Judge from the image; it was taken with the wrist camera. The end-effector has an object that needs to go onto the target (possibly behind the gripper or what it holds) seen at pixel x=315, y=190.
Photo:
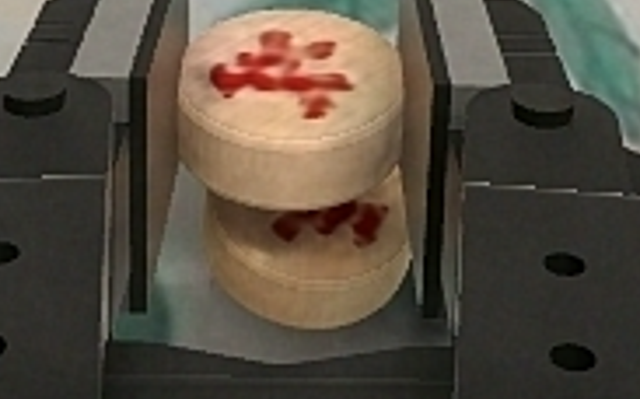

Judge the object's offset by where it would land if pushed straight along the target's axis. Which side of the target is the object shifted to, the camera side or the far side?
The camera side, 4.4 mm.
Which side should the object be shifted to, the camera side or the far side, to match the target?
The far side, 4.4 mm.
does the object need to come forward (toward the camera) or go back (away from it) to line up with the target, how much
back, 4.4 mm
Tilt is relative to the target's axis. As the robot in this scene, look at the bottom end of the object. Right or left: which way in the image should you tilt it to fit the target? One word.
left
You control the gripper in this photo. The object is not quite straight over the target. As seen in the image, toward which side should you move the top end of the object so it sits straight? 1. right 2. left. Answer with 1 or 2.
1
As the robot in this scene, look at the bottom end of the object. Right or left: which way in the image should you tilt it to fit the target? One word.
left
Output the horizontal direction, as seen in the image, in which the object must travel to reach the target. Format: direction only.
right
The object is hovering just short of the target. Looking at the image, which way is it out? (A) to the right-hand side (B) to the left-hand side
B
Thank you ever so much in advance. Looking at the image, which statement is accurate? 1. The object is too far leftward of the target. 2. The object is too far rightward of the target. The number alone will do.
1
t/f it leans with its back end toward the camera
false
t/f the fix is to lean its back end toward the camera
true
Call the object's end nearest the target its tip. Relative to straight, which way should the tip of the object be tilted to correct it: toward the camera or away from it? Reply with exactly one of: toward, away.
away
